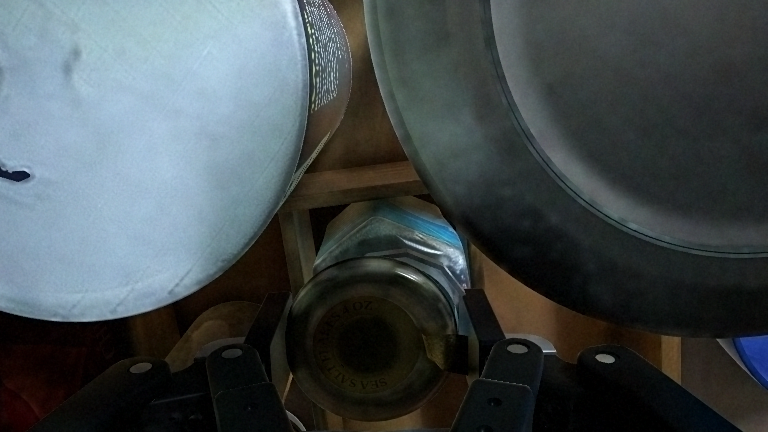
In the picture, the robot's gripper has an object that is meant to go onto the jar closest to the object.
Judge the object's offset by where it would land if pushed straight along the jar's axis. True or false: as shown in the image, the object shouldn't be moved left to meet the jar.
True

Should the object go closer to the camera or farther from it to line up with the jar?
Closer

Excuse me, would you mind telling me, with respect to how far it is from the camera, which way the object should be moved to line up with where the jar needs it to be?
Nearer the camera

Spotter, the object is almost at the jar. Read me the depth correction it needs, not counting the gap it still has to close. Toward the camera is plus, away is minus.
+3 mm
